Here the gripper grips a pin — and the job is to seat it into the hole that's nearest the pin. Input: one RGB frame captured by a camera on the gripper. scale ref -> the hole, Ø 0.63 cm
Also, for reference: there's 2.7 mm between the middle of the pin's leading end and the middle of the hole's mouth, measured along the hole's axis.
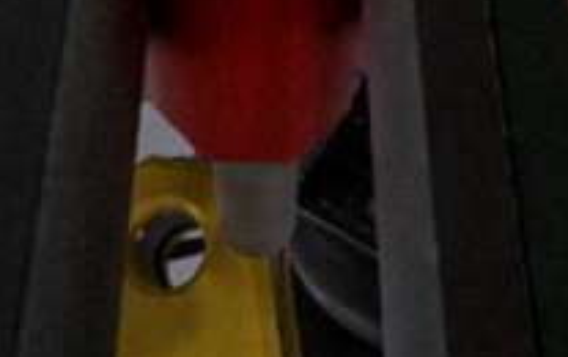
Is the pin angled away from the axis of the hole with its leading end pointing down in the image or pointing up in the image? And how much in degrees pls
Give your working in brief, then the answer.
Leading end at (257,231)
30 mm back along its center line: (252,40)
If it were straight, that would be at (176,148)
The difference has a component of 110.5 px up in the image
At about 17.13 px/mm, that's 110.5 / 17.13 = 6.5 mm
Its back end leans asin(6.5 / 30) = 13° that way, so its leading end points down in the image
Answer: down, 13°
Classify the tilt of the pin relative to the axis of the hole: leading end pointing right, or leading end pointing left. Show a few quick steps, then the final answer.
Leading end at (257,231)
30 mm back along its center line: (252,40)
If it were straight, that would be at (176,148)
The difference has a component of 69.9 px right
At about 17.0 px/mm, that's 69.9 / 17.0 = 4.1 mm
Its back end leans asin(4.1 / 30) = 8° that way, so its leading end points left
Answer: left
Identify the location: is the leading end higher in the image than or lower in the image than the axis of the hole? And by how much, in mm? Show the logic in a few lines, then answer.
Leading end at (257,231), hole at (164,245)
Gap along the axis ≈ 2.7 mm
Pushed straight in, it lands at (262,236)
Its miss has a component of 7.1 px up in the image
Scale that way ≈ 13.0 px/mm
Offset = 7.1 / 13.0 = 0.5 mm
Answer: higher, 0.5 mm
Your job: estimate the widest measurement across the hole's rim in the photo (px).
85 px
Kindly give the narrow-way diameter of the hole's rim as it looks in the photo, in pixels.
77 px
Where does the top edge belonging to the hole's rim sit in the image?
(166,204)
